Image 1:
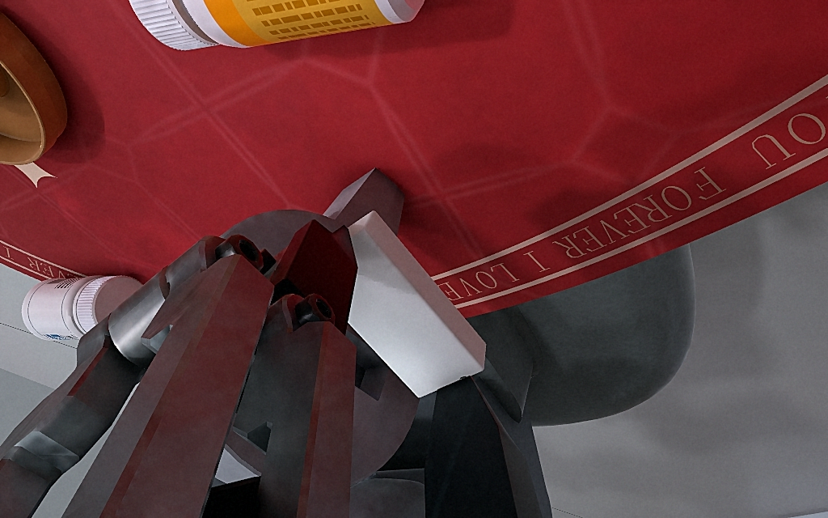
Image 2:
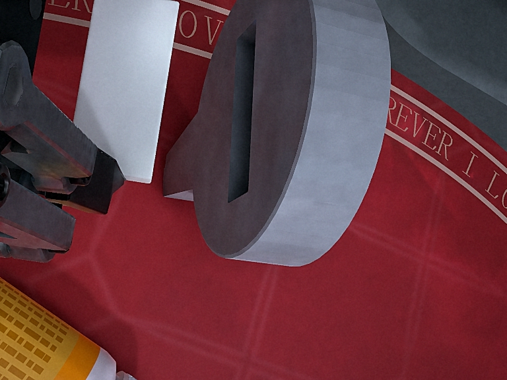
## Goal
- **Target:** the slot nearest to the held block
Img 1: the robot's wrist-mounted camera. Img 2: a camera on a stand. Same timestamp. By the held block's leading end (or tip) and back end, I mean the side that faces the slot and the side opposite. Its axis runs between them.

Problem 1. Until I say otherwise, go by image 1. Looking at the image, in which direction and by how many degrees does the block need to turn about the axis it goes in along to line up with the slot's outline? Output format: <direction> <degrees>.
counterclockwise 11
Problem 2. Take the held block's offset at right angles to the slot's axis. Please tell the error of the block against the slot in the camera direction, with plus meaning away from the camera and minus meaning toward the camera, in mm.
-4 mm
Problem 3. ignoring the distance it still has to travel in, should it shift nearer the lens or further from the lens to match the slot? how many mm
further from the lens, 4 mm
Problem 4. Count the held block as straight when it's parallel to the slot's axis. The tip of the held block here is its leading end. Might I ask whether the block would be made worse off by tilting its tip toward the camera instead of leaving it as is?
Yes
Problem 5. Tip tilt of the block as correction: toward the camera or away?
As correction, the tip should be tilted 13° away from the camera.
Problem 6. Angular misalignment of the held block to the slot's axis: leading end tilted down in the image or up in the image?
Down
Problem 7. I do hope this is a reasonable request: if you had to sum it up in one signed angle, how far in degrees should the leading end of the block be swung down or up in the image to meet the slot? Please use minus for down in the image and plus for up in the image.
+6°
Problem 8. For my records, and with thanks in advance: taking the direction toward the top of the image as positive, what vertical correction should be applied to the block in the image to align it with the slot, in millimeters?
+1 mm
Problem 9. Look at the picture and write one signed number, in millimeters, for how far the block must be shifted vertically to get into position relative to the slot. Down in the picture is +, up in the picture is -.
-1 mm
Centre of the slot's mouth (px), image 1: (324, 338)
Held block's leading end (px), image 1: (367, 326)
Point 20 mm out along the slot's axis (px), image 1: (364, 322)
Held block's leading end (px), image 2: (165, 93)
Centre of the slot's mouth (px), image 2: (242, 110)
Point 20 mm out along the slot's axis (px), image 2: (178, 96)
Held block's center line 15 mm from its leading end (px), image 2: (110, 84)
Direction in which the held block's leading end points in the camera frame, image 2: [0.98, 0.16, 0.14]
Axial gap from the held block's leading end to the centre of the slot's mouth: 25 mm
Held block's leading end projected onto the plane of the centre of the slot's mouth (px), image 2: (247, 111)
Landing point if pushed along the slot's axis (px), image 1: (315, 346)
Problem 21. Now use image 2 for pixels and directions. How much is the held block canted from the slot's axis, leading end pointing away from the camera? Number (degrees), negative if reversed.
-14
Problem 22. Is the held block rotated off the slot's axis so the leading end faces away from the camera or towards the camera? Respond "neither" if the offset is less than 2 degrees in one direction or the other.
Towards
